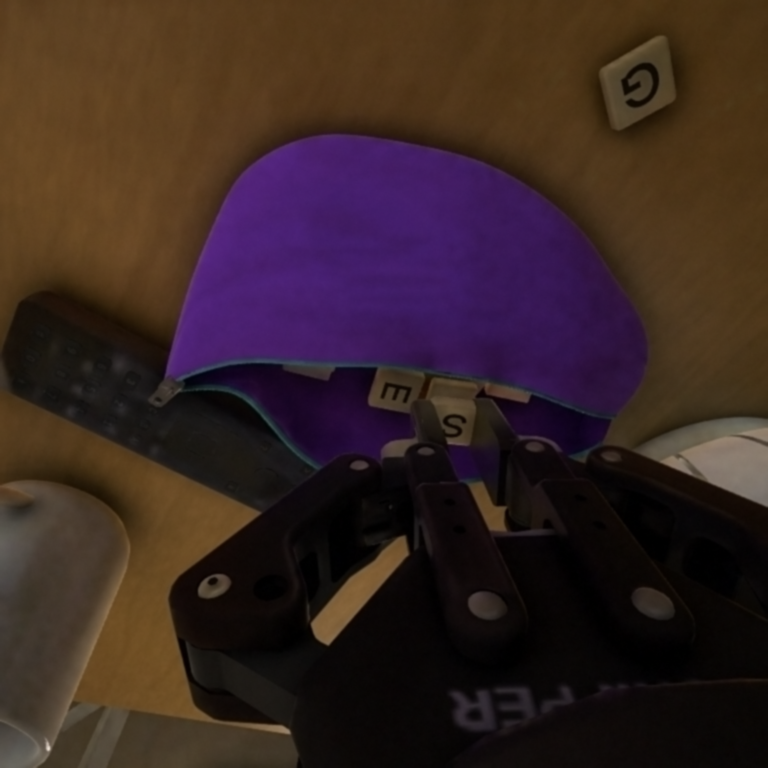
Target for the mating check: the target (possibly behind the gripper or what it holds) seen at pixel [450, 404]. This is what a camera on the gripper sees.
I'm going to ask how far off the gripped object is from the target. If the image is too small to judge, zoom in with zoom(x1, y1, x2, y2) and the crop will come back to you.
zoom(380, 310, 520, 450)
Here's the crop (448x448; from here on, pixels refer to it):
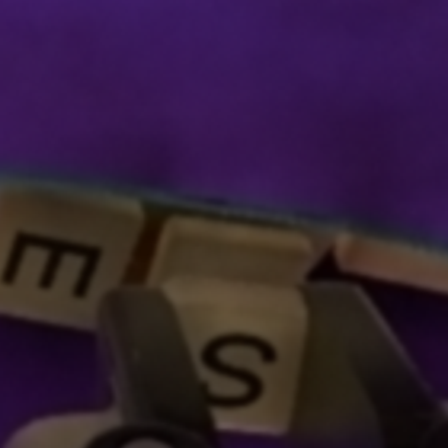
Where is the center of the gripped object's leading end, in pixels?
[227, 343]
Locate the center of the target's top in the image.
[224, 303]
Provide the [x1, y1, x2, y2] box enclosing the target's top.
[135, 233, 317, 367]
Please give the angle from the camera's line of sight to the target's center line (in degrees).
39°
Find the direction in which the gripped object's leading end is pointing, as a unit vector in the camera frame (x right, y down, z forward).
[-0.04, -0.63, 0.78]
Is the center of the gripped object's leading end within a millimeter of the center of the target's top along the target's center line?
No
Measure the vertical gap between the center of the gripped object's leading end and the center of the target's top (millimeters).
19.1 mm
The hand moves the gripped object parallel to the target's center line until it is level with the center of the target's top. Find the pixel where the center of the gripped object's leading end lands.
[203, 244]
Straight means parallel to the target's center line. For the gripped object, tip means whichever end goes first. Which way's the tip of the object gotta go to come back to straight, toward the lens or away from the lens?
Away
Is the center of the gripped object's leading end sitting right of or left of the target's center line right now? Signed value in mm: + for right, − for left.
-0.8
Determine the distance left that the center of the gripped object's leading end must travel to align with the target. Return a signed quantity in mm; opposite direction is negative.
-0.8
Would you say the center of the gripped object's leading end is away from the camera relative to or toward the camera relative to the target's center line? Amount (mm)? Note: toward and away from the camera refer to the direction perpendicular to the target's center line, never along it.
Toward, 9.8 mm
